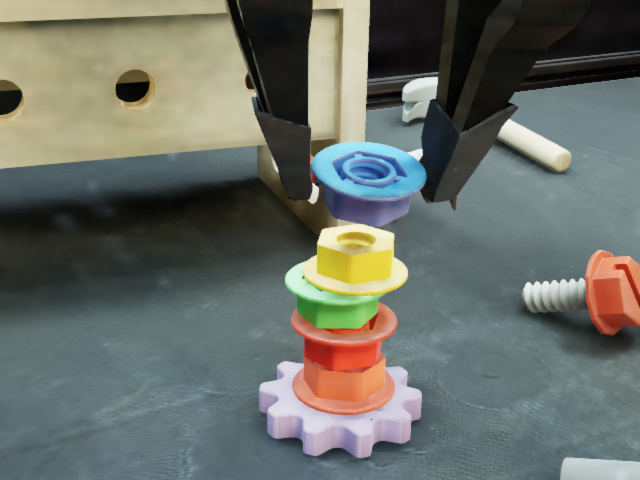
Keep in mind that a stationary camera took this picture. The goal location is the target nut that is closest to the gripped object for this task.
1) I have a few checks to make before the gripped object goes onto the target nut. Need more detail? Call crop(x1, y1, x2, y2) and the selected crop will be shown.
crop(240, 110, 460, 330)
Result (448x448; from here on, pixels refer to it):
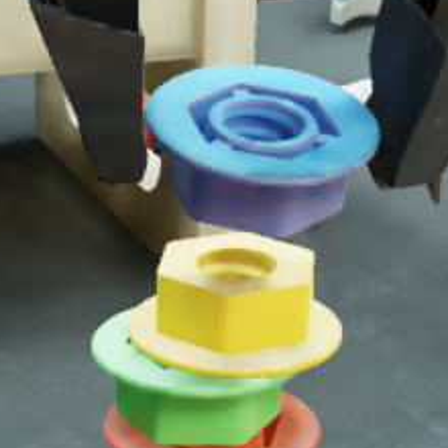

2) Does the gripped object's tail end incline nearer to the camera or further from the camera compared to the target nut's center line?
nearer

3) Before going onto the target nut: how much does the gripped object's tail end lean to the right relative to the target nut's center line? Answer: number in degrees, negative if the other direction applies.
5

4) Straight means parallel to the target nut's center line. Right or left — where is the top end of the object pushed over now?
It is pushed over to the right.

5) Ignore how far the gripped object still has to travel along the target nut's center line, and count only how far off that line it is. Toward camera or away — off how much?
9.4 mm toward the camera.

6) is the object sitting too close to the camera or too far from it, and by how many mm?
too close to the camera, 9.4 mm

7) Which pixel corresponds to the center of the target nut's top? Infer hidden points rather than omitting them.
(236, 261)

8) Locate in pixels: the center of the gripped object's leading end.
(253, 191)

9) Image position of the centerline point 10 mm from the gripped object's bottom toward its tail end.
(261, 133)

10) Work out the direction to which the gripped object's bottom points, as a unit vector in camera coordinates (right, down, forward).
[-0.09, 0.84, 0.54]

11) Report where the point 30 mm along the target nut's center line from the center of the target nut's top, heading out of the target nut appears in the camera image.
(242, 79)

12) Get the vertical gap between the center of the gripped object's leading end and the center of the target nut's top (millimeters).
15.3

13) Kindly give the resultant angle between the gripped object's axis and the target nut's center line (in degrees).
11

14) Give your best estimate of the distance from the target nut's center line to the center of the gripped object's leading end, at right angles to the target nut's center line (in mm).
9.6
